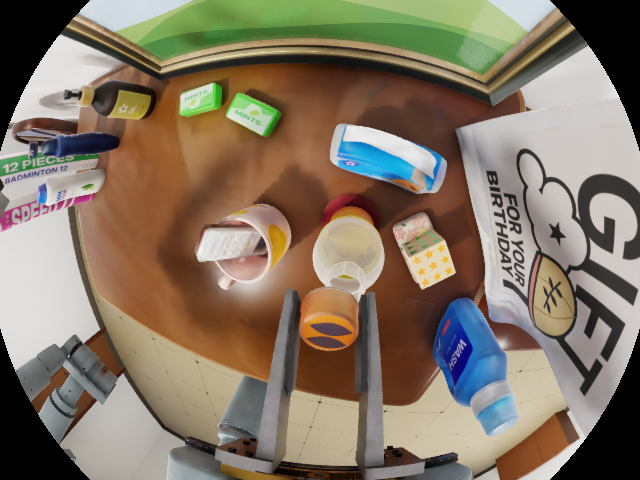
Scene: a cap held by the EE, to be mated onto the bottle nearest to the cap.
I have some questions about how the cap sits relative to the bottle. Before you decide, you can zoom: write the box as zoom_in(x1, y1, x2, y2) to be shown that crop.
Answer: zoom_in(270, 230, 390, 350)
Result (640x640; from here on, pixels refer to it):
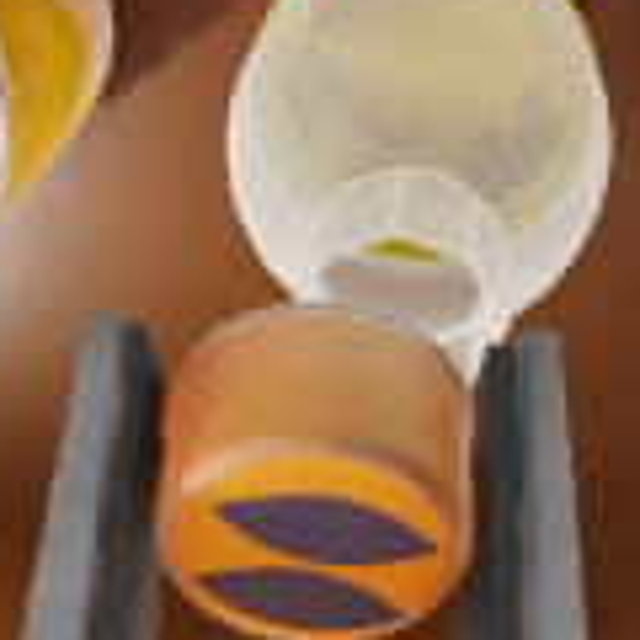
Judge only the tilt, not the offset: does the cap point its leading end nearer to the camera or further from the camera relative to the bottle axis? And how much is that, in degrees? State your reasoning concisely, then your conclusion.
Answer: If it were straight, the cap would be seen about 36° from end-on
It's seen about 41° from end-on
Its rear end leans 41 - 36 = 5° further from the camera, so its leading end points nearer to the camera
Answer: Nearer, 5°
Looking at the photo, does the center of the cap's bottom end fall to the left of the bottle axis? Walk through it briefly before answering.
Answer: Leading end at (320, 421), bottle at (398, 325)
Gap along the axis ≈ 25.7 mm
Pushed straight on, it lands at (343, 307)
Its miss has a component of 57.4 px to the left
Scale that way ≈ 7.78 px/mm
Offset = 57.4 / 7.78 = 7.4 mm
Answer: Yes
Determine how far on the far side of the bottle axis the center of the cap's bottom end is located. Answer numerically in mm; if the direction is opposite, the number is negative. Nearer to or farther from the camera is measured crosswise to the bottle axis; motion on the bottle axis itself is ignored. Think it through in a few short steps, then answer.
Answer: Leading end at (320, 421), bottle at (398, 325)
Gap along the axis ≈ 25.7 mm
Pushed straight on, it lands at (343, 307)
Its miss has a component of 9.7 px nearer to the camera
Scale that way ≈ 6.67 px/mm
Offset = 9.7 / 6.67 = 1.5 mm
Answer: -1.5
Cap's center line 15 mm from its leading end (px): (314, 518)
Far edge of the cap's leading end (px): (303, 525)
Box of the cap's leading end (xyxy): [167, 298, 473, 526]
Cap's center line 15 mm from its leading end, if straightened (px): (302, 506)
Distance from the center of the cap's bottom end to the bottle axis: 7.5 mm
